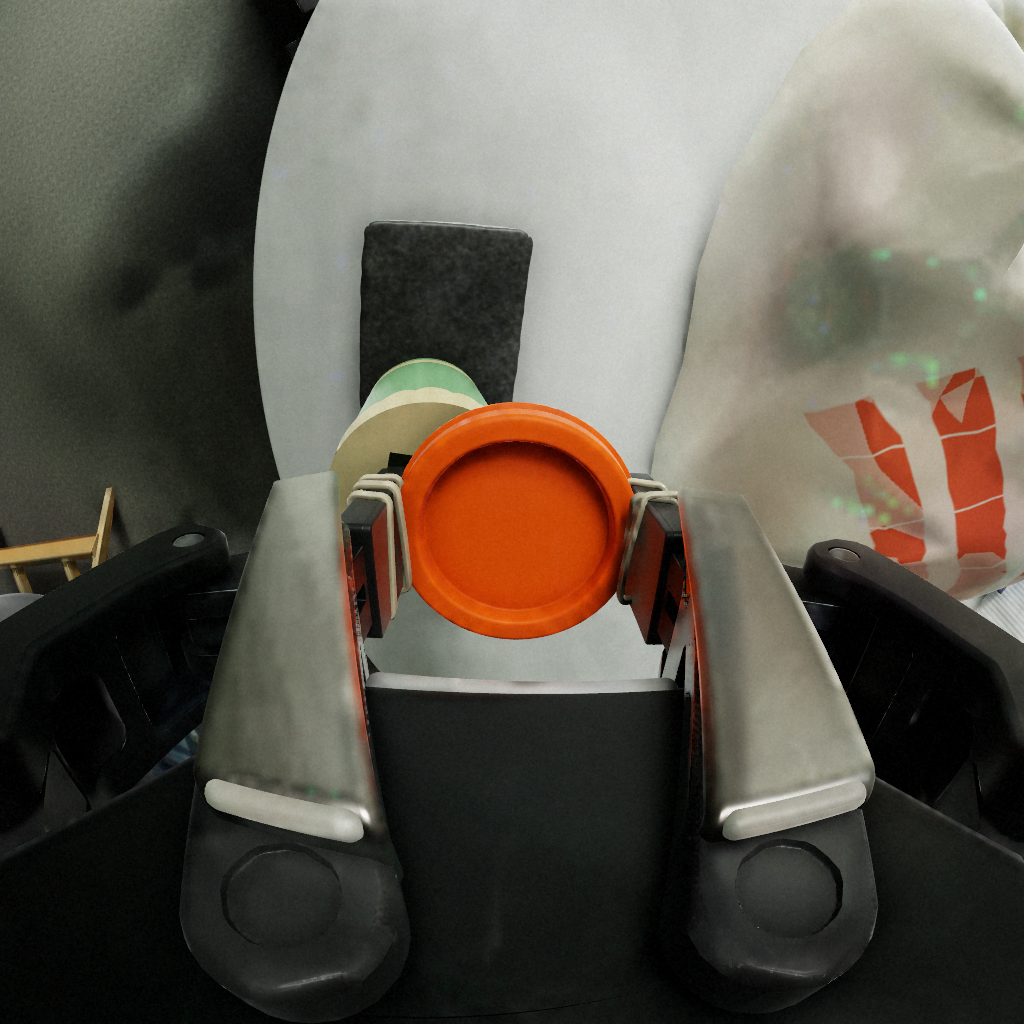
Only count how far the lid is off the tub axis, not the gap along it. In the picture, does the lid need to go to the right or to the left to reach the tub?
It needs to go to the left.

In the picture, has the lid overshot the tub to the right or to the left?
It has overshot to the right.

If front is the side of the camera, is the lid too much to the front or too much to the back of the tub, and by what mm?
Too much to the back, 2.3 mm.

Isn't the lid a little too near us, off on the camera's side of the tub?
No

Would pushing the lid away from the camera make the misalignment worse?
Yes

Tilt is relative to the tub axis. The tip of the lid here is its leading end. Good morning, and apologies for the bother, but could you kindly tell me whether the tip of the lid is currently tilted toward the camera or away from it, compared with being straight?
Away

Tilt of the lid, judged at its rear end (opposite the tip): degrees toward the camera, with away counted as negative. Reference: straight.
14°

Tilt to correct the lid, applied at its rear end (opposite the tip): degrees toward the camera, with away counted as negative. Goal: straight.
-14°

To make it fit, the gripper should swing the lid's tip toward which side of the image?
Left

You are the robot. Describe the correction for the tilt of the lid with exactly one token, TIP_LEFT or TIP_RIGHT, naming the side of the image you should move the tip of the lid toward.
TIP_LEFT
